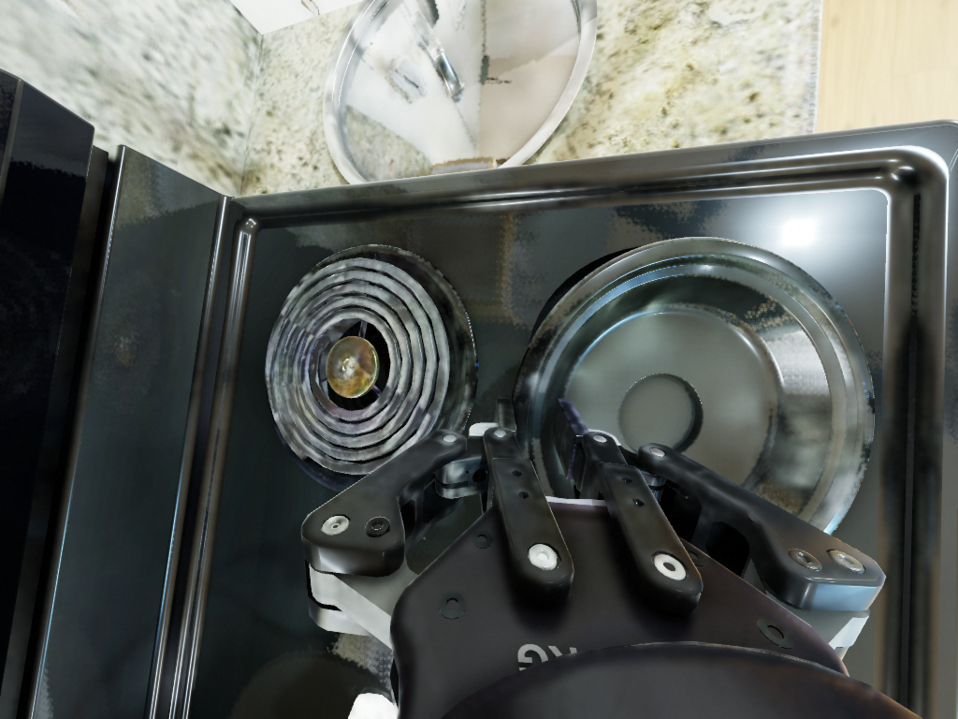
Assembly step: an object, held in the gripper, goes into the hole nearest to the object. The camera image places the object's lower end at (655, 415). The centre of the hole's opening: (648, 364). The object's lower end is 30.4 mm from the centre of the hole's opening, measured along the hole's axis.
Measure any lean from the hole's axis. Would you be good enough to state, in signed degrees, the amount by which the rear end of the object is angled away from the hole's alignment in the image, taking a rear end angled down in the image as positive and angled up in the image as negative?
+11°
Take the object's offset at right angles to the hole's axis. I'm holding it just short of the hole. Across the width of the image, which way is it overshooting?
To the left.
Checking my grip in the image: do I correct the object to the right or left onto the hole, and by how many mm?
Right, 2.1 mm
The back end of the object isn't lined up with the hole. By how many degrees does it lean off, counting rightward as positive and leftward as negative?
+20°
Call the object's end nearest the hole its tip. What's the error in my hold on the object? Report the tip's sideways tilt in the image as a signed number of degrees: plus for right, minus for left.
-20°
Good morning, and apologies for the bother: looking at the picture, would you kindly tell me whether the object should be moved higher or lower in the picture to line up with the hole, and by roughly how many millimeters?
Higher, by 32.1 mm
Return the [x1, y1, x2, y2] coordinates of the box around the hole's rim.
[526, 245, 804, 491]
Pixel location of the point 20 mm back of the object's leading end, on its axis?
(677, 424)
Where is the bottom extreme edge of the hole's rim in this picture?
(654, 491)
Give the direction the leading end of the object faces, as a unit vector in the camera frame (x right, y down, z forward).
[-0.03, -0.10, 0.99]
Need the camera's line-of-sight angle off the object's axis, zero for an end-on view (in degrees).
33 degrees
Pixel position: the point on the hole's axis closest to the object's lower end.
(657, 361)
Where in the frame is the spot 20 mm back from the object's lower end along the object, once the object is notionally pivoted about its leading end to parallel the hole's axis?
(663, 417)
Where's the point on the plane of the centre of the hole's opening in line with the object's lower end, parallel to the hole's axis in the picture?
(647, 411)
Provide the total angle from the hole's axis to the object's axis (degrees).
23 degrees
